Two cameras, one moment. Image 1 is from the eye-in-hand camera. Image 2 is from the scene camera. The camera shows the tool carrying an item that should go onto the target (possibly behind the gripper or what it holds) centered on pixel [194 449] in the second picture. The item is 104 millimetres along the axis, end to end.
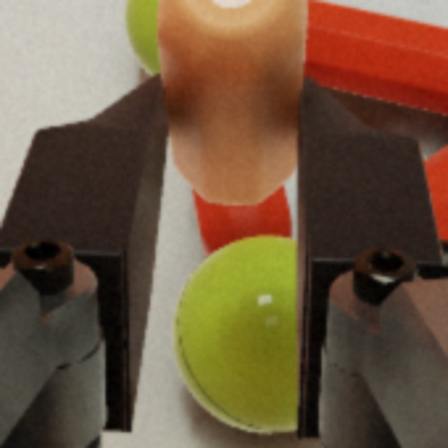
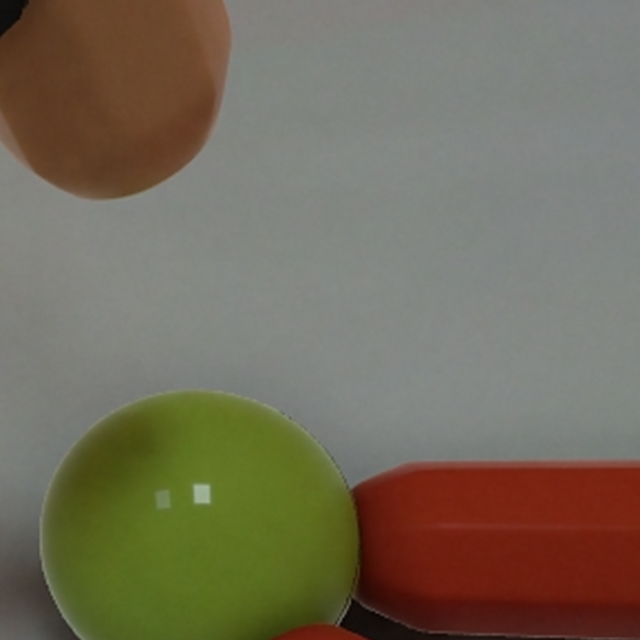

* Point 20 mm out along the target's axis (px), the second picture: (197, 313)
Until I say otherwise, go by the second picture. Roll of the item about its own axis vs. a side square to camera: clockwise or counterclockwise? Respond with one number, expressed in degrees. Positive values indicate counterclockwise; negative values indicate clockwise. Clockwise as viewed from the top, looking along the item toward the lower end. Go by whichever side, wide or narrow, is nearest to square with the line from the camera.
18.1
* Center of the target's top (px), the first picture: (264, 276)
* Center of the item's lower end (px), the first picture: (237, 228)
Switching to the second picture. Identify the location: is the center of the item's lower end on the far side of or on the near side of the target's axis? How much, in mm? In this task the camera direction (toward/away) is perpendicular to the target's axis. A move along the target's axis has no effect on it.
Far side, 4 mm
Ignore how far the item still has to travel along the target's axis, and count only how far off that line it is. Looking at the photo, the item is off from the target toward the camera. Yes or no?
No
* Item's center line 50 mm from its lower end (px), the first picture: (233, 92)
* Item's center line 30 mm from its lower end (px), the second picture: (120, 113)
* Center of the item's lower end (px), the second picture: (225, 353)
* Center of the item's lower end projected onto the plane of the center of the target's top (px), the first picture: (241, 267)
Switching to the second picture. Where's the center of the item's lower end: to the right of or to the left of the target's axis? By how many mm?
Right, 3 mm
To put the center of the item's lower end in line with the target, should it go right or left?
Left
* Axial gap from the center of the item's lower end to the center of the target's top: 11 mm
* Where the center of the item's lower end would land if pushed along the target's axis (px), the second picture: (221, 422)
